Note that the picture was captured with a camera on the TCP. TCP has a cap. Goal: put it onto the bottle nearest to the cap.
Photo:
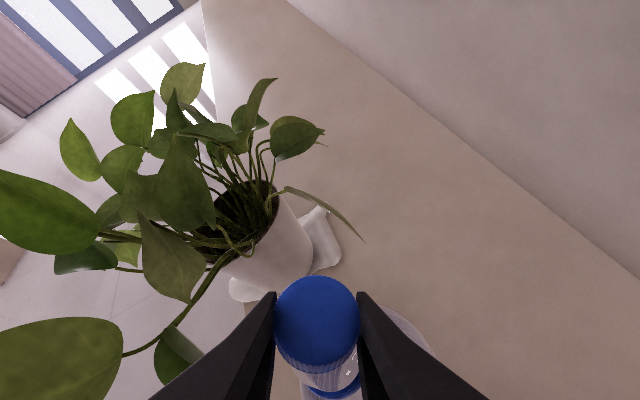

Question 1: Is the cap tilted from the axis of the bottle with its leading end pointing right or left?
Left

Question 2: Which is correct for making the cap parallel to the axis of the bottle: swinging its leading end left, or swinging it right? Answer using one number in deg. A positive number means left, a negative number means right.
-26

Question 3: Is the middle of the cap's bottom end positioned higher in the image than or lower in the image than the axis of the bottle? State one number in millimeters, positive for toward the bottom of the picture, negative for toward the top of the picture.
-4.5

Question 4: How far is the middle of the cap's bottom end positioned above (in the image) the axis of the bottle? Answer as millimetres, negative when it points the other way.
4.5
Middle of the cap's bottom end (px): [316, 326]
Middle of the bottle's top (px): [319, 346]
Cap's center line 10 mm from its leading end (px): [316, 318]
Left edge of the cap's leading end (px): [273, 326]
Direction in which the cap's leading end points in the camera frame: [-0.03, 0.60, 0.80]
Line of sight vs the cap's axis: 15°
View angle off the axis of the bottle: 28°
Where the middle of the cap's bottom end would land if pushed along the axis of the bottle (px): [325, 333]
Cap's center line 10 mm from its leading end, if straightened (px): [303, 317]
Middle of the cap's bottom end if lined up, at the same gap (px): [309, 340]
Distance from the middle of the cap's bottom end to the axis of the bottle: 5.1 mm
